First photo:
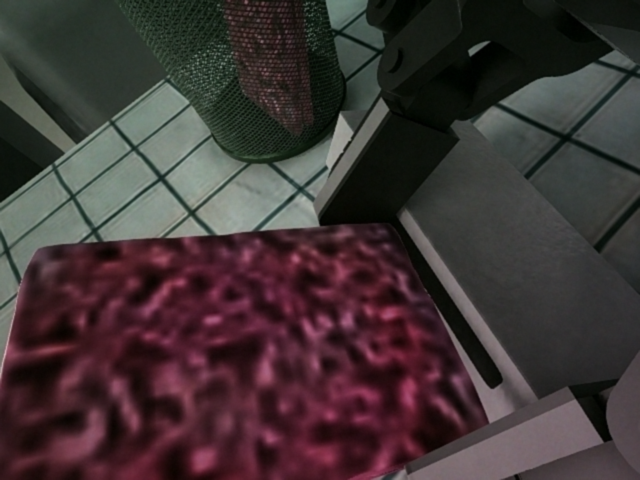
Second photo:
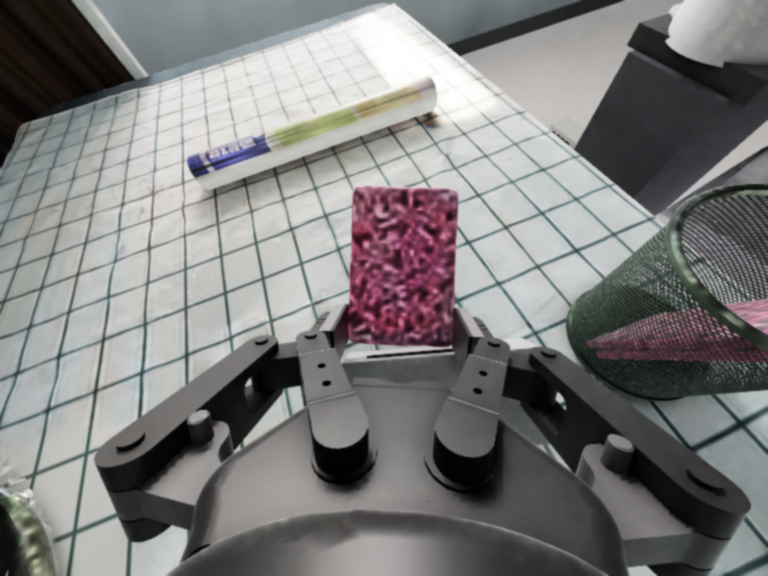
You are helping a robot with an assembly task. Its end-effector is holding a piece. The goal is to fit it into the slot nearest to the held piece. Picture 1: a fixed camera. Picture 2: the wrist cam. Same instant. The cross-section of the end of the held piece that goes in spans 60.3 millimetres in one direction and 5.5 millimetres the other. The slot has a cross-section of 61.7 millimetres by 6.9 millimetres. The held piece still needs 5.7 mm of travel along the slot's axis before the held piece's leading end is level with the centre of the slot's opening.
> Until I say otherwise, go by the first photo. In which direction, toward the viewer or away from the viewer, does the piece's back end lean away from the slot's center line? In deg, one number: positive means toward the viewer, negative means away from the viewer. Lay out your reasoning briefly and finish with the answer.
If it were straight, the piece would be seen about 53° from end-on
It's seen about 58° from end-on
Its back end leans 58 - 53 = 5° away from the viewer, so its leading end points toward the viewer
Answer: -5

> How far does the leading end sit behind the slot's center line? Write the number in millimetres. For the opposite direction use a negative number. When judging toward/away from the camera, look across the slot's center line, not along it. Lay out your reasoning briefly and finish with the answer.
The first photo: leading end at (434, 311), slot at (428, 278)
The second photo: leading end at (399, 345), slot at (418, 352)
Let g be the gap along the axis, d the offset away from the first photo's camera, and s the offset downward in the first photo
s ≈ 8.7 mm
In the first photo it looks 0.8 mm out along the axis: 0.8 g + 0.6 d - 0.03 s = 0.8
In the second photo it looks 4.9 mm out along the axis: 0.96 g + 0.25 d + 0.09 s = 4.9
Solving: g = 5.9 mm, d = -6.1 mm
Answer: -6.1

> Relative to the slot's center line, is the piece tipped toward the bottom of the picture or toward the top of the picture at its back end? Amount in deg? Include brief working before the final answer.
Leading end at (434, 311)
50 mm back along its center line: (231, 345)
If it were straight, that would be at (237, 372)
The difference has a component of 27.5 px toward the top of the picture
At about 5.01 px/mm, that's 27.5 / 5.01 = 5.5 mm
Its back end leans asin(5.5 / 50) = 6° that way, so its leading end points toward the bottom of the picture
Answer: up, 6°
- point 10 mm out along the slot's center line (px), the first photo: (398, 286)
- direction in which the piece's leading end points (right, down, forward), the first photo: [0.95, -0.09, 0.31]
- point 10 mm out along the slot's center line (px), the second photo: (416, 335)
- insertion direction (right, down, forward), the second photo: [0.10, 0.99, 0.02]
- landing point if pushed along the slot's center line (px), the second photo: (400, 355)
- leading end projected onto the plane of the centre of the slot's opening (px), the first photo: (452, 306)

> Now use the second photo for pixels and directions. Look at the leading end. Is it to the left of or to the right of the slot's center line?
left

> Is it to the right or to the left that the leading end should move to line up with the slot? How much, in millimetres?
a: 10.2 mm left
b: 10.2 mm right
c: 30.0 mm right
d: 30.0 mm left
b
